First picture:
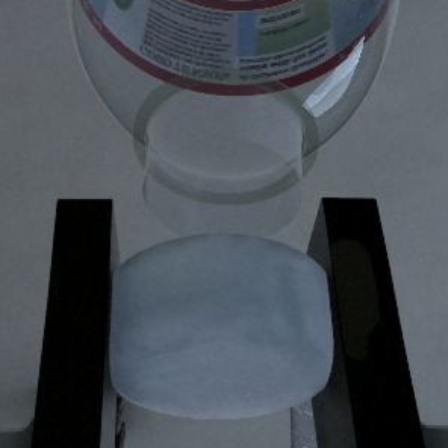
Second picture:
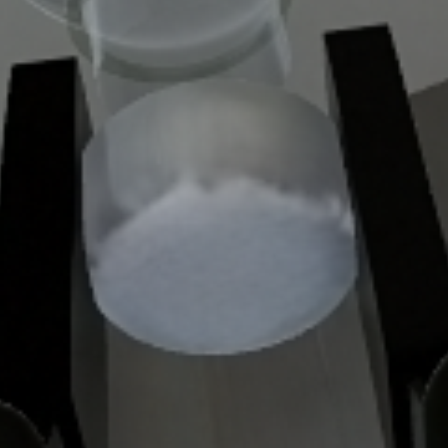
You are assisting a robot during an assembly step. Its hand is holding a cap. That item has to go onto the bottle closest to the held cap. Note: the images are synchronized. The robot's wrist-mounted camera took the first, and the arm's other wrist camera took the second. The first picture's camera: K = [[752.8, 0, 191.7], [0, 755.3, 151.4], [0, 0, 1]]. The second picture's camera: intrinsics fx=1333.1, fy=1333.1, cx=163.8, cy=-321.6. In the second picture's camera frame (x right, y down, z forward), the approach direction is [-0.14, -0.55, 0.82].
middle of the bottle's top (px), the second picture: [194, 73]
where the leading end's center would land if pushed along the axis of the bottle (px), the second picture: [191, 61]
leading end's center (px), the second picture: [213, 174]
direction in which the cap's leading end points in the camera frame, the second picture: [-0.05, -0.49, 0.87]
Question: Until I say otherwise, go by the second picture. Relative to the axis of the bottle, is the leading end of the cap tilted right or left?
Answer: right
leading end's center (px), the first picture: [217, 293]
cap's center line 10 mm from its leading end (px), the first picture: [219, 368]
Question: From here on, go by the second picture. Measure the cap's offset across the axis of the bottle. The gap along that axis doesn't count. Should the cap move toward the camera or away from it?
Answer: away
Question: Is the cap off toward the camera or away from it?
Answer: toward
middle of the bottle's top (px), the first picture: [222, 195]
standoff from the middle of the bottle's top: 15 mm
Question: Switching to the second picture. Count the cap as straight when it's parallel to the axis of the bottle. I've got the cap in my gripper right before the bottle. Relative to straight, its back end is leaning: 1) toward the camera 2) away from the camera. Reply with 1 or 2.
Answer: 1
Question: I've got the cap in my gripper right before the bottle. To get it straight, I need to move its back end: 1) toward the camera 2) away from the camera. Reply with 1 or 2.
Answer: 2
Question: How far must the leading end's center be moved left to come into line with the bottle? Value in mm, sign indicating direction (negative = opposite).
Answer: 0
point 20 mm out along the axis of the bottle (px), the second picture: [225, 230]
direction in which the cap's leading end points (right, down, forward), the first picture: [-0.01, -0.77, 0.64]
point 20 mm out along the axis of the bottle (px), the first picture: [215, 319]
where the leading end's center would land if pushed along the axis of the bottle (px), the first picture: [222, 204]
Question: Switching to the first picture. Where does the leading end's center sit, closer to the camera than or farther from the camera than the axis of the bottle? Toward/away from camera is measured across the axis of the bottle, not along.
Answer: farther
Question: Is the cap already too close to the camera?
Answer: No
